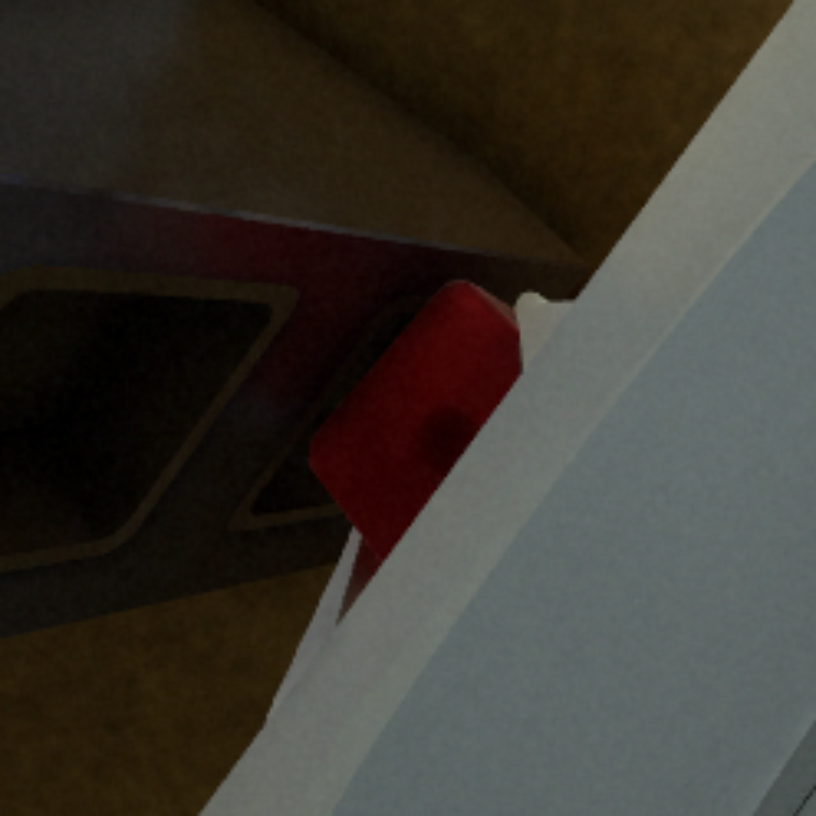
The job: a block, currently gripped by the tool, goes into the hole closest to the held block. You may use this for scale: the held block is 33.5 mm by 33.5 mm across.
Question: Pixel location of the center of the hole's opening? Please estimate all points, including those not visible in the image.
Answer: (395, 411)

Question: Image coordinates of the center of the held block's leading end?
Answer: (425, 380)

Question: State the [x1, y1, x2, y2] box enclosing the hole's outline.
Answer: [241, 310, 527, 518]

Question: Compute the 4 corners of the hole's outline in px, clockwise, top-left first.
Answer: (392, 310), (527, 319), (397, 493), (241, 518)

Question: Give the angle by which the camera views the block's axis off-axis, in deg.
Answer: 62°

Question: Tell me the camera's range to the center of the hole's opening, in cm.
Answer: 19.6 cm

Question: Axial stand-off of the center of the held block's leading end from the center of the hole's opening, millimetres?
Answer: 5 mm

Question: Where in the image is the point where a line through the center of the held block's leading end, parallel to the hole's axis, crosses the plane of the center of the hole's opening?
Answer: (406, 358)

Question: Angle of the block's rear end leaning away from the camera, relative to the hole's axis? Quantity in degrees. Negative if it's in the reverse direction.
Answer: -4

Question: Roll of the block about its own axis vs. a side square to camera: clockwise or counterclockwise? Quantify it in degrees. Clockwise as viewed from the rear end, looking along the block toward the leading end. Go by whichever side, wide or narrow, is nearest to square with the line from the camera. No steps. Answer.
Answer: Counterclockwise, 12°

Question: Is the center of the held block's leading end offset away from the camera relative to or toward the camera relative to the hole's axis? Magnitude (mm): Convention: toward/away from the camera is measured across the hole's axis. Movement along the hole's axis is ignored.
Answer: Toward, 12 mm

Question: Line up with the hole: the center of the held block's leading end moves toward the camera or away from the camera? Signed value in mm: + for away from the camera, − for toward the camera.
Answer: 12

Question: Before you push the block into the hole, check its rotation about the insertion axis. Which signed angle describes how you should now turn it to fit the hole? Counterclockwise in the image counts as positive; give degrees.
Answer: +13°

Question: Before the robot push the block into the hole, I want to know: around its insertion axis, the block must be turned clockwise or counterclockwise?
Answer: Counterclockwise

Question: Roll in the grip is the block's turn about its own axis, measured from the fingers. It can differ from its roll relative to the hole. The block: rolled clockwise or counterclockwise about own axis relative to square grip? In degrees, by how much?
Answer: Clockwise, 6°
